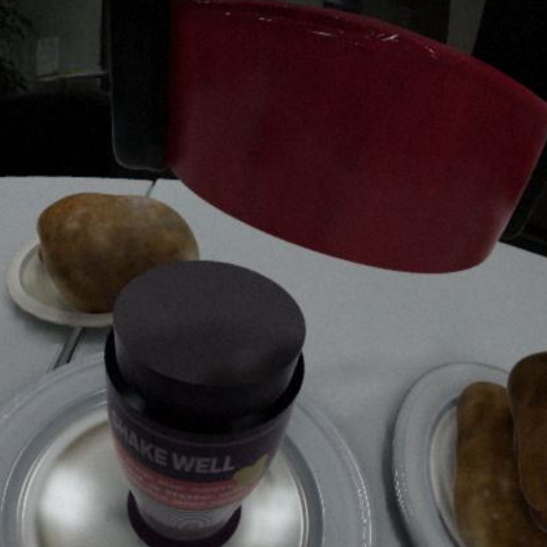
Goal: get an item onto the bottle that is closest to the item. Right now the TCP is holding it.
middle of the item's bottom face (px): (337, 163)
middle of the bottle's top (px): (210, 310)
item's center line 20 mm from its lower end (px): (367, 30)
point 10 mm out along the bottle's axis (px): (215, 272)
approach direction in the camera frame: [-0.06, 0.76, 0.65]
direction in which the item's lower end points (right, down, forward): [-0.04, 0.67, 0.74]
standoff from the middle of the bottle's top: 38.3 mm
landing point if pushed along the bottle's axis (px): (285, 354)
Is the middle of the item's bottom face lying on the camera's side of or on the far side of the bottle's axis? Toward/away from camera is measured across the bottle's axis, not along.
camera's side
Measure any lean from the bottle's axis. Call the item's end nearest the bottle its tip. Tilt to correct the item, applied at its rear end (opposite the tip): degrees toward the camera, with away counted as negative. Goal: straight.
-7°
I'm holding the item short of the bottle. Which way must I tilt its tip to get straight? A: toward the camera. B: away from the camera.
A
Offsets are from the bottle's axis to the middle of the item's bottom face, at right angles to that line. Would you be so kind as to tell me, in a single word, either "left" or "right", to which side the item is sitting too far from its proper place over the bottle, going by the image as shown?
right
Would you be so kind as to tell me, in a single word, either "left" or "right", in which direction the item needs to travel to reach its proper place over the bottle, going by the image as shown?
left
